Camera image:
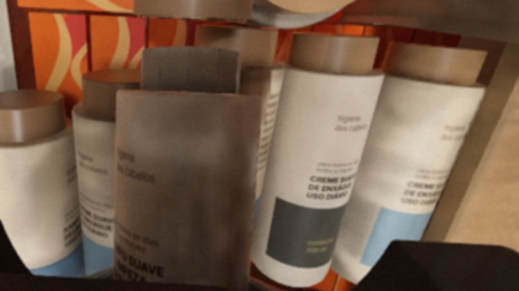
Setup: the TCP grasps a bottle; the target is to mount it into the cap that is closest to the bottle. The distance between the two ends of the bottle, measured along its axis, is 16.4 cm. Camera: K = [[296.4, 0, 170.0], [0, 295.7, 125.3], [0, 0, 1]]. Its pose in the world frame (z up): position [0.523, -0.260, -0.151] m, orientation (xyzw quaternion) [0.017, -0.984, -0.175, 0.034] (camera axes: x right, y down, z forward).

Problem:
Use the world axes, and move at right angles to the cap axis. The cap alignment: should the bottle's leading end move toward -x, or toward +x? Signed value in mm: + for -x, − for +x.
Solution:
-0.2
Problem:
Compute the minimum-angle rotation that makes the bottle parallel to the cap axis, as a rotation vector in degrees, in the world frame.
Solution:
[-13, 0, 1]
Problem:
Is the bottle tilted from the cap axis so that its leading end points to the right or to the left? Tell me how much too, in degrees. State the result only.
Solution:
left, 1°
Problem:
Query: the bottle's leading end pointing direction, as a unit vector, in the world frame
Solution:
[-0.01, -0.97, -0.23]
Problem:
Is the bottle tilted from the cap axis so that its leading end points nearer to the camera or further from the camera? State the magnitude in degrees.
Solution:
further, 12°
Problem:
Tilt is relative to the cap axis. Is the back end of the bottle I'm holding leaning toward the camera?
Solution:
Yes.
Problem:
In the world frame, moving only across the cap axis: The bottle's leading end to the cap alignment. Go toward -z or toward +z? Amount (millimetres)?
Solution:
Can't tell exactly from this view: probably between 8.0 mm -z and 8.0 mm +z. I'd look again from closer, or from another side.
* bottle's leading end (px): [190, 53]
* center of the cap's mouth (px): [191, 19]
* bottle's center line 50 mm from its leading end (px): [184, 174]
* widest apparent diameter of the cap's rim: 104 px
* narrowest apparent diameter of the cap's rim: 1 px
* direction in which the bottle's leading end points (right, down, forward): [0.04, -0.99, -0.12]
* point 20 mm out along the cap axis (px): [188, 69]
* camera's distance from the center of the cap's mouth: 12.5 cm
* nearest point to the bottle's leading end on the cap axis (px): [189, 52]
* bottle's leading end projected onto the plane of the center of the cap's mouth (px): [193, 19]
